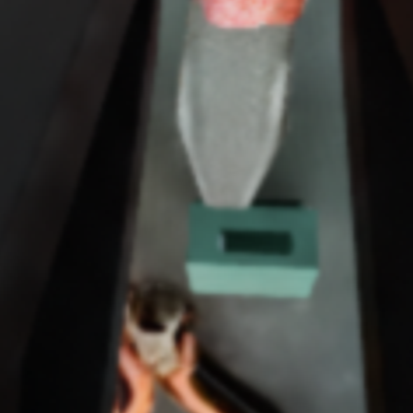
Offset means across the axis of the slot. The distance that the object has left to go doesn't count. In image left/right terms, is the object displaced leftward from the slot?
Yes

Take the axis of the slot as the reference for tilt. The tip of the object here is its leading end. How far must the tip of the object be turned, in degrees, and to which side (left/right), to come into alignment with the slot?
2 degrees, right

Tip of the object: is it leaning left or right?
Left.
